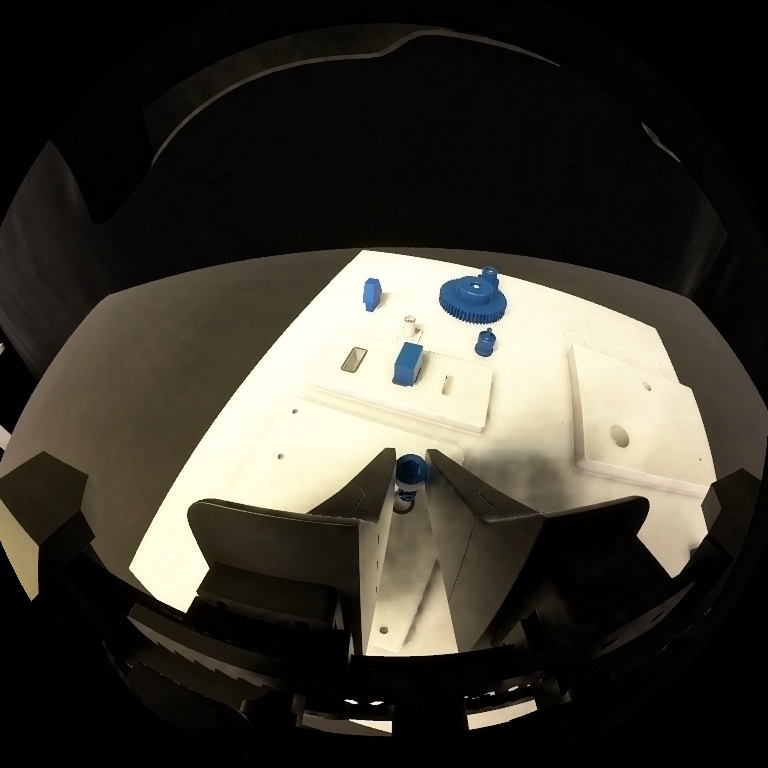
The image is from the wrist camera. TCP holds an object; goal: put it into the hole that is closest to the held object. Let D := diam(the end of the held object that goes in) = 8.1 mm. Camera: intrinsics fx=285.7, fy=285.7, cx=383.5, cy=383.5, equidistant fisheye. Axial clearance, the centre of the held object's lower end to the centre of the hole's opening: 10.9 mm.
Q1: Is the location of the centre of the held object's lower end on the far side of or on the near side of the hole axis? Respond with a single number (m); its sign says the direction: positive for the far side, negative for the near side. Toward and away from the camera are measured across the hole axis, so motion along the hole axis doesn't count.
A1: 0.0015
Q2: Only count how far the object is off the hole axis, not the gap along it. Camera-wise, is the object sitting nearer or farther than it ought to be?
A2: farther
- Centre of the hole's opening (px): (401, 502)
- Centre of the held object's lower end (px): (407, 493)
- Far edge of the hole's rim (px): (403, 493)
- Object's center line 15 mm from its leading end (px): (409, 481)
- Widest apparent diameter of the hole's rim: 18 px
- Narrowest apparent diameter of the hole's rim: 17 px
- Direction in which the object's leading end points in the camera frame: [0.02, 0.65, 0.76]
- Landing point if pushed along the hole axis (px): (406, 499)
